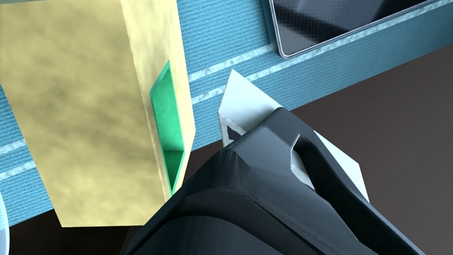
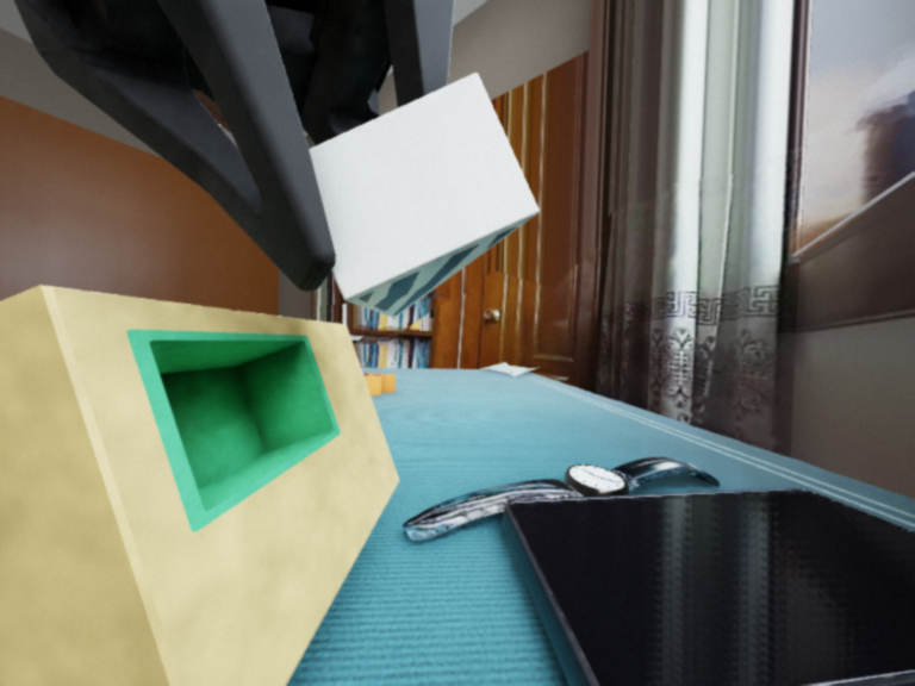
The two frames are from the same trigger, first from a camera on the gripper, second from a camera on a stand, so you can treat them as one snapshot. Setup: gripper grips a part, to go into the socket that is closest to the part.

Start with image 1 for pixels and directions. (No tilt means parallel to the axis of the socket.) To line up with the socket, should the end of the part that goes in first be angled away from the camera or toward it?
toward
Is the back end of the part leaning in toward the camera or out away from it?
toward
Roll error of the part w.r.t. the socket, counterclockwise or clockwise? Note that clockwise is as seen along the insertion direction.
counterclockwise
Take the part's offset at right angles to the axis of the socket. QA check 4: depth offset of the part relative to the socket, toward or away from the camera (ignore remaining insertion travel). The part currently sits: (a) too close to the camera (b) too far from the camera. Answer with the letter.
a
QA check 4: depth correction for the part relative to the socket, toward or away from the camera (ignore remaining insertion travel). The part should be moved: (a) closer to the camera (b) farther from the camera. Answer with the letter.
b
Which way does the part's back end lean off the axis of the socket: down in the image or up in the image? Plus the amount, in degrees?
0.3° up
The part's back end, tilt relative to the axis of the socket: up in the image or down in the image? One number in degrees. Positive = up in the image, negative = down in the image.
0.3
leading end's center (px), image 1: (234, 145)
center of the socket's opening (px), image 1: (170, 127)
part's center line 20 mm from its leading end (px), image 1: (298, 142)
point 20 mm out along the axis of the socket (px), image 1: (219, 125)
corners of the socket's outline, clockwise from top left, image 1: (169, 66), (183, 150), (171, 192), (151, 96)
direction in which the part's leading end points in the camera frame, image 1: [-0.98, 0.05, 0.20]
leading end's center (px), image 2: (352, 261)
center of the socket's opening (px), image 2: (270, 399)
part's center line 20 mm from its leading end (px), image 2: (422, 230)
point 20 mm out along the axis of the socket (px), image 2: (347, 372)
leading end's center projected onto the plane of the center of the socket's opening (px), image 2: (259, 297)
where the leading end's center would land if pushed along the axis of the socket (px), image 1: (150, 148)
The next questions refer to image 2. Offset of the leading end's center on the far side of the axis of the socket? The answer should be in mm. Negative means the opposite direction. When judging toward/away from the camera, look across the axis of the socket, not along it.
14
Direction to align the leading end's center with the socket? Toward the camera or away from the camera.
toward
